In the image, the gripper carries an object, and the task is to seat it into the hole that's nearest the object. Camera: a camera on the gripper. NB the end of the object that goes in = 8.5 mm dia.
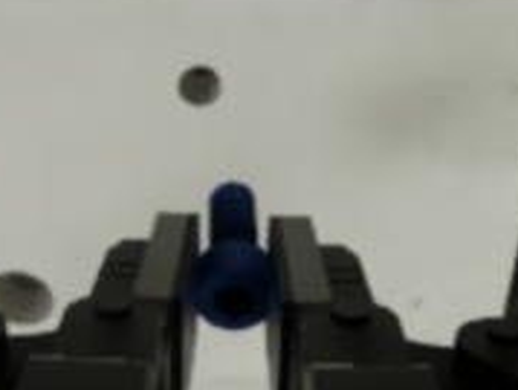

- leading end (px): (232, 199)
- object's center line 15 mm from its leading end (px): (233, 249)
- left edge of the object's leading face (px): (208, 198)
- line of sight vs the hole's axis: 27 deg
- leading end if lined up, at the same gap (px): (194, 169)
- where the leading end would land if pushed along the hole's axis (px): (231, 113)

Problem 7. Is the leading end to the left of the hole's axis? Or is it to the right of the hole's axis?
right

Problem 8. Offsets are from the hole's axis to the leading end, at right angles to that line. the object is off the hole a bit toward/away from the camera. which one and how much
away, 6.1 mm

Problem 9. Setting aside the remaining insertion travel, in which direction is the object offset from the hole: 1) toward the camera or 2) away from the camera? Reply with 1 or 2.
2
